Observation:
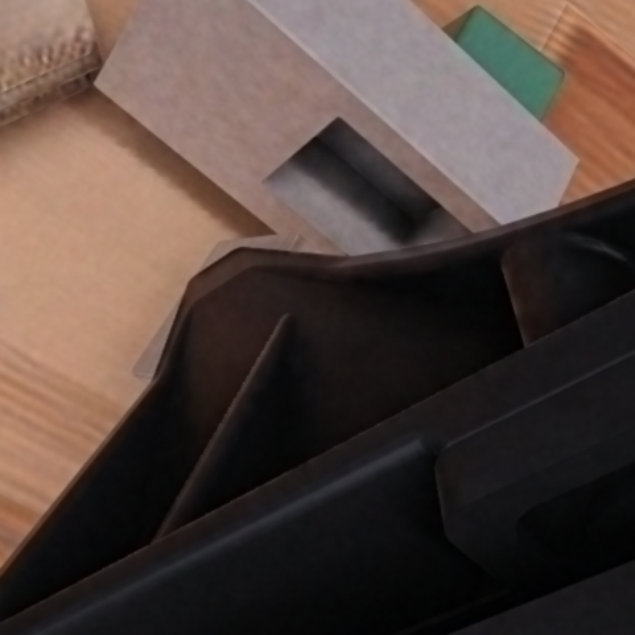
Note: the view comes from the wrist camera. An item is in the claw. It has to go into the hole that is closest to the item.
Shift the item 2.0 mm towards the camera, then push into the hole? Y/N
No. That move goes the wrong way. Tilt the item's tail end 9.2 degrees towards the camera, pivoting on its leading end. Roll it 11.5 degrees counterclockwise, as seen from its tail end. Shift the item 2.0 mm away from the camera. Then slide it straight in.
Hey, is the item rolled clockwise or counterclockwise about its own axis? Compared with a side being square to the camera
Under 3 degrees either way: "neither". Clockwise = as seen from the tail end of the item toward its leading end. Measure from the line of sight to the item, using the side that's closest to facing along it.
clockwise
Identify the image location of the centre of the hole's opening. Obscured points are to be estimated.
(362, 207)
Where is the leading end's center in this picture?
(316, 287)
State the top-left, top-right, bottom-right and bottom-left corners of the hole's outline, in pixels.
(260, 182), (338, 115), (476, 235), (381, 281)
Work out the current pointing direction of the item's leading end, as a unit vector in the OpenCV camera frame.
[0.50, -0.82, 0.29]
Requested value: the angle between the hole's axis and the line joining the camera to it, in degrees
56.3 degrees
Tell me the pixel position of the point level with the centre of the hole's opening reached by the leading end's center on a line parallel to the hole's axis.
(366, 203)
